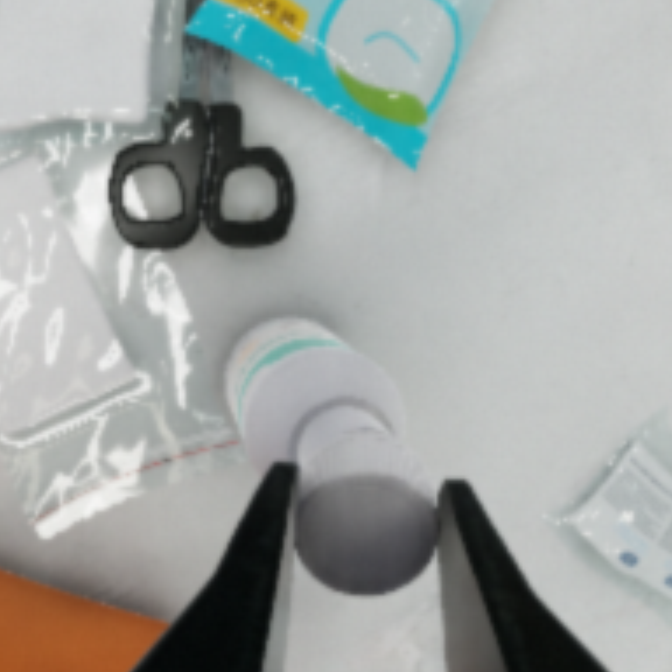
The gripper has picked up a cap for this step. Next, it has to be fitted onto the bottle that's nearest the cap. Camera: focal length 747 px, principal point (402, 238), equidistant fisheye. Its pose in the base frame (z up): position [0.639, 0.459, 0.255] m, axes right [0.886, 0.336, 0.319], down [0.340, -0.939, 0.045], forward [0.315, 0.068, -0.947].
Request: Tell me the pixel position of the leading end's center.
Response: (364, 494)

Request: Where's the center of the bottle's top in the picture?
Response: (362, 475)

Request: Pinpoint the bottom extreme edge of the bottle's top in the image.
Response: (363, 520)

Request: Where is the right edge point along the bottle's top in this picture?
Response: (410, 469)

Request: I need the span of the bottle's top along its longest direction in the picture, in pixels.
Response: 100 px

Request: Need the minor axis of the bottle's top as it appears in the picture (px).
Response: 90 px

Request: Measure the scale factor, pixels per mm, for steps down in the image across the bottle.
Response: 4.0

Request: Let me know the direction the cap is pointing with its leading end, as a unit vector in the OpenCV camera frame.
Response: [-0.07, -0.07, 1.00]

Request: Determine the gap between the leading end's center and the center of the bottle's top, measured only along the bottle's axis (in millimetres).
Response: 14.9 mm

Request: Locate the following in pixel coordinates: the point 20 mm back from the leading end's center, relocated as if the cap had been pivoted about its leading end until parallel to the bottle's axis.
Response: (393, 532)

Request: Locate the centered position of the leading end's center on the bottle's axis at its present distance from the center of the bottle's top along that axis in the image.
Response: (381, 498)

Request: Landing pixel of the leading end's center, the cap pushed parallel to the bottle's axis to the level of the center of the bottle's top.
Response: (346, 470)

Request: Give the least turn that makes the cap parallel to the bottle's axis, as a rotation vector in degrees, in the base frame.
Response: [-7, 13, 0]

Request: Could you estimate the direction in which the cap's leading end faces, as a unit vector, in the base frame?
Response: [0.23, 0.11, -0.97]

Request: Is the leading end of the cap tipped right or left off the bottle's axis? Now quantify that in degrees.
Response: right, 15°

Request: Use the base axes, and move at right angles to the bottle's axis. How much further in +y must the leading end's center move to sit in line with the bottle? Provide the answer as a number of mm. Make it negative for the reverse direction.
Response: -0.1

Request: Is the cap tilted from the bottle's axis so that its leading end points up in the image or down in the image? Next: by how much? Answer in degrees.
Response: up, 1°

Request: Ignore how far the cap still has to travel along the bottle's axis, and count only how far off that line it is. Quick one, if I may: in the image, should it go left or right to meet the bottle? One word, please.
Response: right
